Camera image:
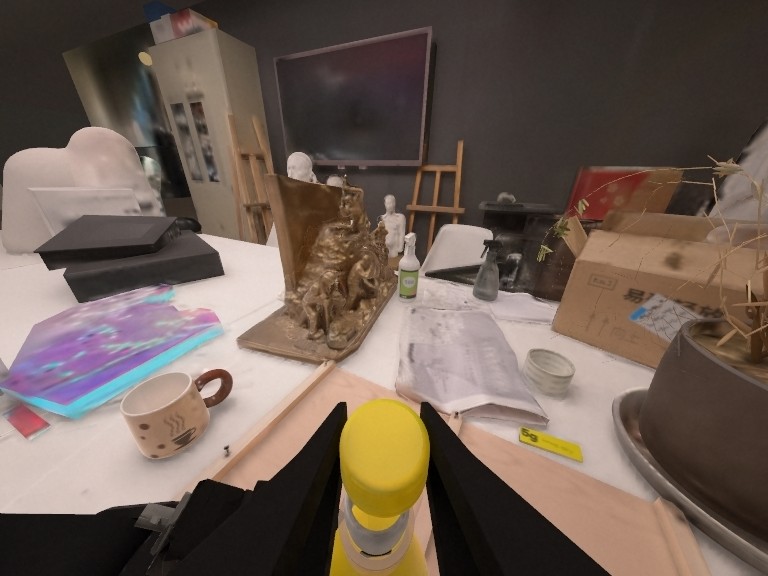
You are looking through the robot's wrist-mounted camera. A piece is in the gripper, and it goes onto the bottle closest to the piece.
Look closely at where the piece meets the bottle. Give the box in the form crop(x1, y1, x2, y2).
crop(290, 360, 460, 530)
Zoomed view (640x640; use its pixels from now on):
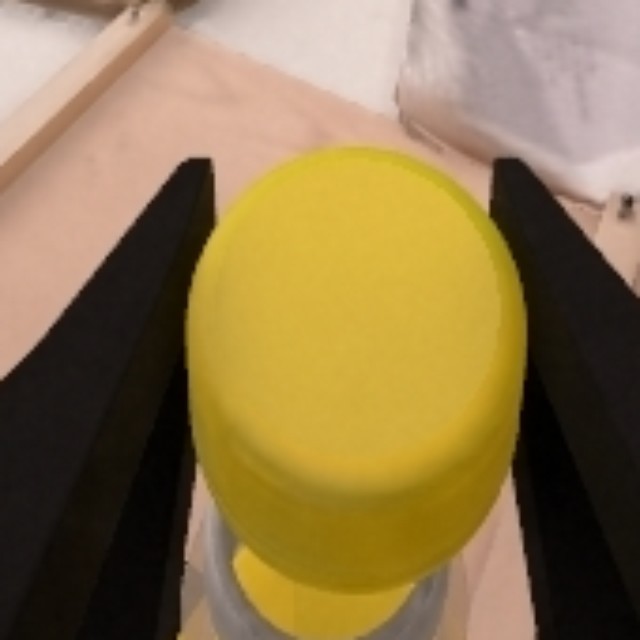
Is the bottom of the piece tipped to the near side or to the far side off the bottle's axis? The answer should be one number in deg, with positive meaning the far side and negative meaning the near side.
7
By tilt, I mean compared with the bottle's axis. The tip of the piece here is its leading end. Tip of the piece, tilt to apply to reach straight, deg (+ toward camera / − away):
7°
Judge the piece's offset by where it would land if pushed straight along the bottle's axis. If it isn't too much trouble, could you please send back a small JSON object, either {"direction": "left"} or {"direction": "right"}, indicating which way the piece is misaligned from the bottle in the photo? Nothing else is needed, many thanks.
{"direction": "right"}
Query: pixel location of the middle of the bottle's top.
[326, 508]
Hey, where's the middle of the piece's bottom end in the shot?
[354, 387]
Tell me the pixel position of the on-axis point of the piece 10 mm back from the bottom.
[355, 335]
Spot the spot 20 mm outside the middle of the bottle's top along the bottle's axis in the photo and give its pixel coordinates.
[328, 395]
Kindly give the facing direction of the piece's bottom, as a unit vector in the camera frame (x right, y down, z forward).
[-0.01, 0.85, 0.53]
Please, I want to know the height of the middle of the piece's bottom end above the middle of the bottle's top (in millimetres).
21.4
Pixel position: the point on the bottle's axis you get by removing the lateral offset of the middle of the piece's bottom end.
[328, 387]
